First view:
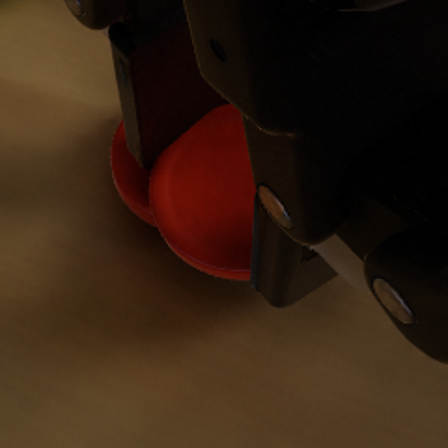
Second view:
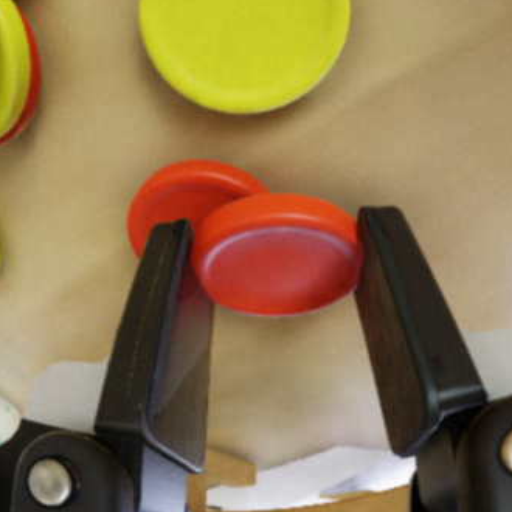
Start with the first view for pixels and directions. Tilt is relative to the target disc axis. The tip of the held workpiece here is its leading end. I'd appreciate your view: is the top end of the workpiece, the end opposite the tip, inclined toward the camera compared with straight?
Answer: Yes
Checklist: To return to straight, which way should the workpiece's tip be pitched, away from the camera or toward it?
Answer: The tip should be pitched 7° toward the camera.
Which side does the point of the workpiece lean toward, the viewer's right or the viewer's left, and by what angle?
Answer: The viewer's right, 8°
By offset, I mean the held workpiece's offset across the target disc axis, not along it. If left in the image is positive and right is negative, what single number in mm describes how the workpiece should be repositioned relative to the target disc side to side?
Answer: +8.9 mm
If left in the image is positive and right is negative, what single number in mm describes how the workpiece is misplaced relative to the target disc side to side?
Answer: -8.9 mm
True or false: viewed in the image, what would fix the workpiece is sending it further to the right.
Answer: False
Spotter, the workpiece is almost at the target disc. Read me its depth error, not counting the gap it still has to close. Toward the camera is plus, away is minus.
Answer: +11.4 mm
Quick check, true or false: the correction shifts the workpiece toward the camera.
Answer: False
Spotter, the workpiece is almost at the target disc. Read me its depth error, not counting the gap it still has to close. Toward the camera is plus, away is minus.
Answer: +11.4 mm
